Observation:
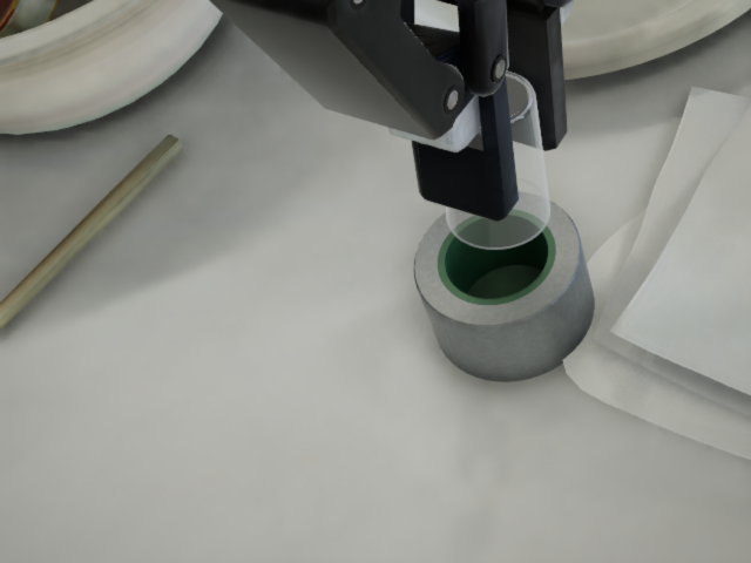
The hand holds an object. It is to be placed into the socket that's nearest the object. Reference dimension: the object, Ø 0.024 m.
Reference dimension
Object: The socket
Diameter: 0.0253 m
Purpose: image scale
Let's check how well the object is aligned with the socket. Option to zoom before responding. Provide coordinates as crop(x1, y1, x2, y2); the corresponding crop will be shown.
crop(420, 130, 650, 360)
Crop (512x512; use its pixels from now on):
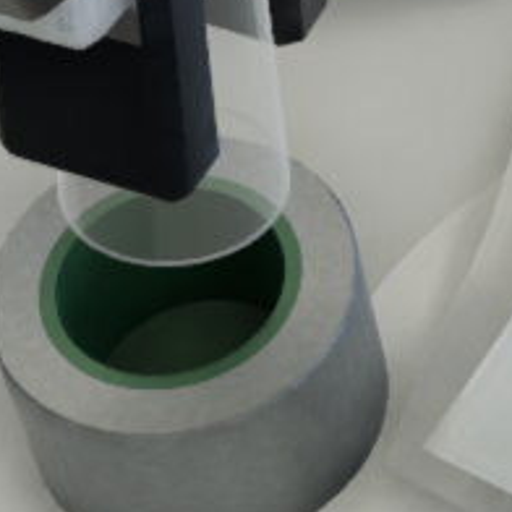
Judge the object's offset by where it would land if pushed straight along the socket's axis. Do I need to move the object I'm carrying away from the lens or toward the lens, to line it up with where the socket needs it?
I need to move it away from the lens.
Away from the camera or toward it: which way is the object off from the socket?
toward
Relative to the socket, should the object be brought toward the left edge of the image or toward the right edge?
It should be brought toward the left edge.
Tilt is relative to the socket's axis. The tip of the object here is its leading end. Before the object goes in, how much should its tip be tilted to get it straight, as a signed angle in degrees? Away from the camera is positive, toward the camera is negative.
+7°
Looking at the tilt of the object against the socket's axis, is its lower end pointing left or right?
left
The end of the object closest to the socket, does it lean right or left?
It leans left.
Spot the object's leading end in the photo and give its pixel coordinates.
(173, 185)
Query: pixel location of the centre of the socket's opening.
(169, 280)
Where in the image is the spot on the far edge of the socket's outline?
(143, 194)
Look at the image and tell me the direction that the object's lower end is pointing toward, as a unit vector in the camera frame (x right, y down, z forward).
[0.12, 0.70, 0.70]
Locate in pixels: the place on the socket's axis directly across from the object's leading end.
(130, 156)
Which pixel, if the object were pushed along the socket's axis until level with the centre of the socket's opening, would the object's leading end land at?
(211, 308)
